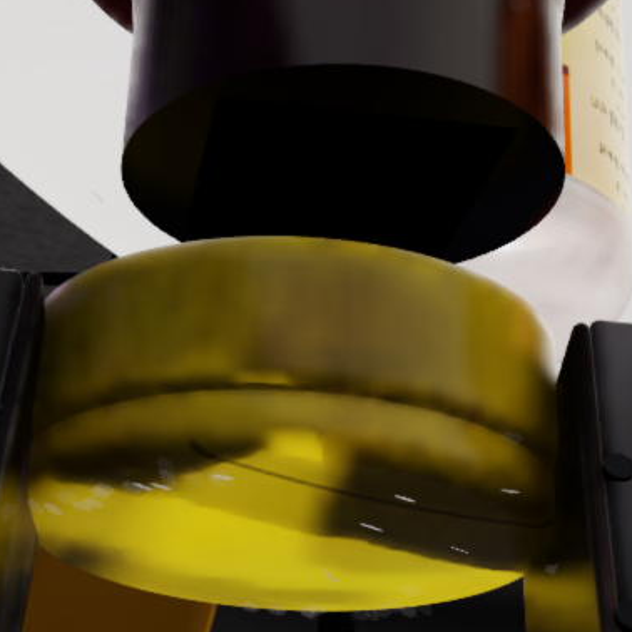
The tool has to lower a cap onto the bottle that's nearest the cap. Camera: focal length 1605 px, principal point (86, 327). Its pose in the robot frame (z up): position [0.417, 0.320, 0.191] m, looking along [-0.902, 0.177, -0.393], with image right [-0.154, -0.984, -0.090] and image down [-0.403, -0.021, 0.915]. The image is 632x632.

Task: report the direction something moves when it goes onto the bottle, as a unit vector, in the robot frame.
[0.00, 0.00, -1.00]
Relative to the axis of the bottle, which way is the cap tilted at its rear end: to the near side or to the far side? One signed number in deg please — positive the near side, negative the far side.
1.1
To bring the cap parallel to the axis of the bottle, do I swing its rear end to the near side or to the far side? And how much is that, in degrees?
far side, 1.1°
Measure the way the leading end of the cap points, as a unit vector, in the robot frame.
[-0.02, 0.01, -1.00]
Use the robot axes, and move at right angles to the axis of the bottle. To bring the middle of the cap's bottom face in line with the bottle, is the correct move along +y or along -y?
-y
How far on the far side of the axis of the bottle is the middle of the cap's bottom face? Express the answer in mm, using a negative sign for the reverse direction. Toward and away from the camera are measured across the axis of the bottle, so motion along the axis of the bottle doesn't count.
8
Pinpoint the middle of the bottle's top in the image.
(338, 183)
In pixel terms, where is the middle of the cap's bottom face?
(287, 357)
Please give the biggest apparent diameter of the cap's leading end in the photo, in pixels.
526 px
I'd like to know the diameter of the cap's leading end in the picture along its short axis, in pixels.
211 px
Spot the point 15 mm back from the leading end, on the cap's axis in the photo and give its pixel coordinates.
(279, 544)
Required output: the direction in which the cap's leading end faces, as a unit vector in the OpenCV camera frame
[0.09, -0.91, 0.41]
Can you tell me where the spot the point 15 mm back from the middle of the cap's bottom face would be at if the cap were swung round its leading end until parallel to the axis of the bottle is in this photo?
(278, 545)
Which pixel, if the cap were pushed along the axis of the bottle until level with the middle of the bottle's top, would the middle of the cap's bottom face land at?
(292, 232)
